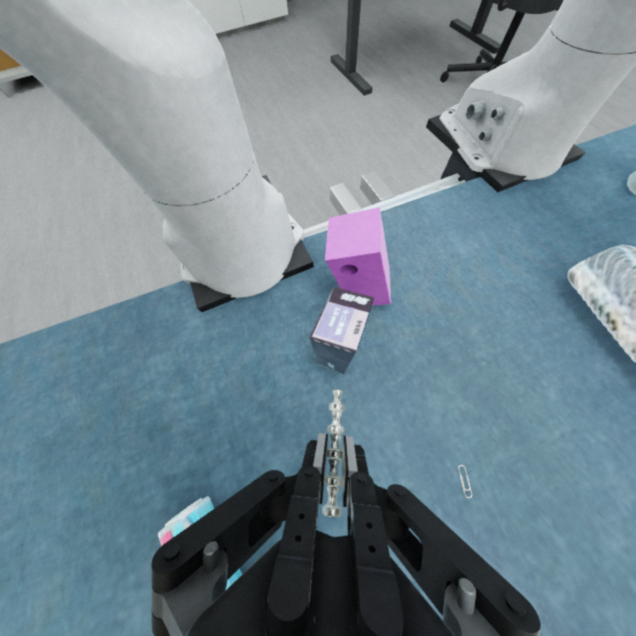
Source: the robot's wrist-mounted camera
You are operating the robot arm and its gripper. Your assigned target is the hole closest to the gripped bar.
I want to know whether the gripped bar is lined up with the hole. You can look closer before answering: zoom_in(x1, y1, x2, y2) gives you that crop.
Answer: zoom_in(180, 220, 480, 520)
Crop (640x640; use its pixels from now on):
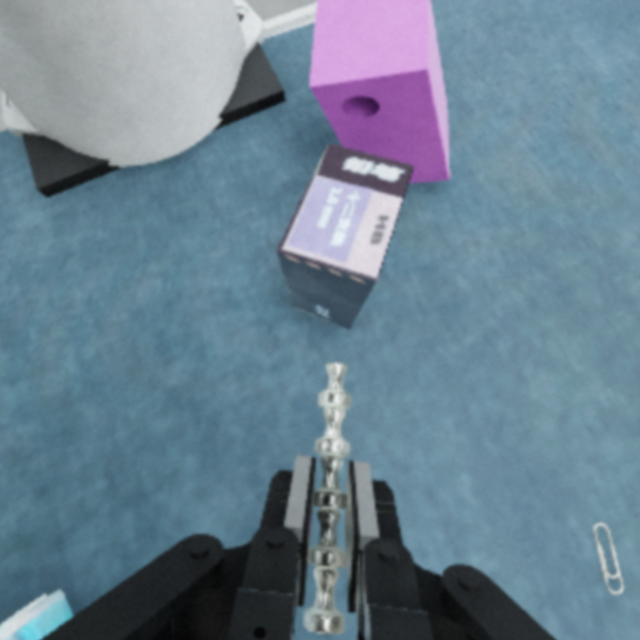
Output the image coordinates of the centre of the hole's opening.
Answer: (360, 107)
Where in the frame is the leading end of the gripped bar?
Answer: (336, 363)
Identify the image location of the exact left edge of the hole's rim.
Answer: (341, 106)
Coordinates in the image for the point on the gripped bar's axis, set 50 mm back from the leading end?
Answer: (329, 517)
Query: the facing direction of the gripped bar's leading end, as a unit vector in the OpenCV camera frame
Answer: [0.09, -0.85, 0.52]
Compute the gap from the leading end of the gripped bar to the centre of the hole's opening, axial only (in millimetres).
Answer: 118 mm
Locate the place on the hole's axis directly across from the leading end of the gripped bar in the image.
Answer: (349, 365)
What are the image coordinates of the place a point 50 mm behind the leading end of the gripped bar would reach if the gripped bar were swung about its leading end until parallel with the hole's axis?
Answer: (328, 515)
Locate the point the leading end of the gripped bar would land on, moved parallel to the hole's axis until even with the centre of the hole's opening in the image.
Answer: (350, 100)
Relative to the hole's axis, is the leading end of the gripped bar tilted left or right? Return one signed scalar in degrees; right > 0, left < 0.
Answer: -0.2
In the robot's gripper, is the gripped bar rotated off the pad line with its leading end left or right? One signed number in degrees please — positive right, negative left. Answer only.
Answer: -0.2
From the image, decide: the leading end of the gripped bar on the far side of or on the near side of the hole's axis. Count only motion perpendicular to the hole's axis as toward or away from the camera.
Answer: Near side
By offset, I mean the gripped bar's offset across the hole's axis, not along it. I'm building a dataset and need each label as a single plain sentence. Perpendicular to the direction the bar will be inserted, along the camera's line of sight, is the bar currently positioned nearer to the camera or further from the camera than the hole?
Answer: It is positioned nearer to the camera.
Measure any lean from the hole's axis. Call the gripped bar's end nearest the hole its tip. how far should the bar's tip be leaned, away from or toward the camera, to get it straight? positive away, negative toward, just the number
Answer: -9.1°
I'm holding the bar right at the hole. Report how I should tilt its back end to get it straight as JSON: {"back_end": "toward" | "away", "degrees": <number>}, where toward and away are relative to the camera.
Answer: {"back_end": "away", "degrees": 9.1}
